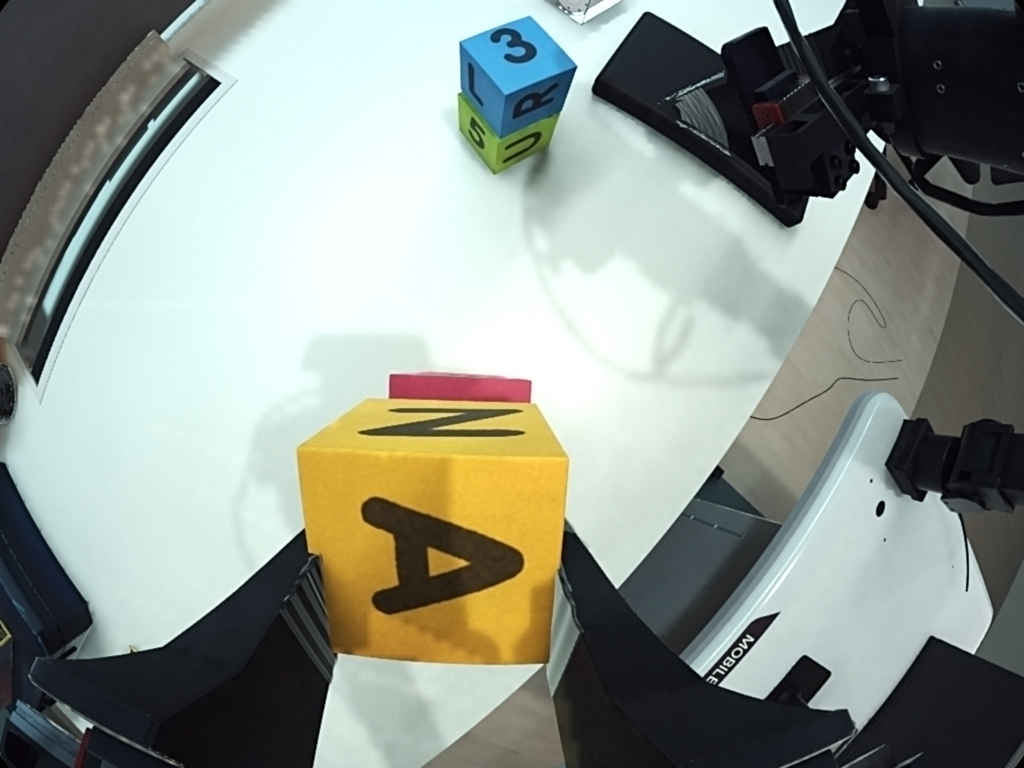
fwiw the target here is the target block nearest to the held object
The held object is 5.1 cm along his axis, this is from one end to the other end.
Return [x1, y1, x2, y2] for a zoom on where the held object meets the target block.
[290, 270, 630, 610]
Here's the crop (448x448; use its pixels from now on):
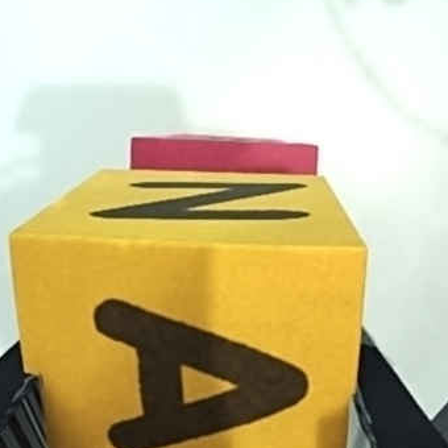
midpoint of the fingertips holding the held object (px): [202, 309]
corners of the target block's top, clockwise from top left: [129, 136], [319, 144], [310, 327], [128, 320]
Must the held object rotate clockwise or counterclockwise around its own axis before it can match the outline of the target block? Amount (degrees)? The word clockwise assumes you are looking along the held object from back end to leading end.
1 deg clockwise
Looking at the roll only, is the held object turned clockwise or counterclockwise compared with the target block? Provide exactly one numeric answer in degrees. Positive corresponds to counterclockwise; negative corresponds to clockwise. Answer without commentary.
1
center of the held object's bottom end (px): [210, 278]
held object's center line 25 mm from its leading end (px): [200, 326]
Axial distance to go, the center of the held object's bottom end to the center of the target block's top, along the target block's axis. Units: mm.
Can't tell exactly from nearly end-on: probably 14 to 30 mm. A look from the side would settle it.
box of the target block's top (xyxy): [128, 136, 319, 327]
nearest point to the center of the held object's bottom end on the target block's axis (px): [216, 254]
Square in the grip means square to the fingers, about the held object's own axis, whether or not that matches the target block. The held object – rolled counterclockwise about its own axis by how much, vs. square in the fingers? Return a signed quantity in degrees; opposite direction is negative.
0
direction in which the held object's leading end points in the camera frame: [-0.06, -0.14, 0.99]
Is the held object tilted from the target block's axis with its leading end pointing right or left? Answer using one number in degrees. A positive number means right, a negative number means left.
1
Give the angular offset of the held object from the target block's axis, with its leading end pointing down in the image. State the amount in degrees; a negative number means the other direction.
-7
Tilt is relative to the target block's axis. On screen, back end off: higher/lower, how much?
Lower, 7°
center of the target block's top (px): [220, 235]
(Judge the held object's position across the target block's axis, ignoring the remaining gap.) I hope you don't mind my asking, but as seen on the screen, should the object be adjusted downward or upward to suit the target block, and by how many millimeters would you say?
Upward, 5.5 mm
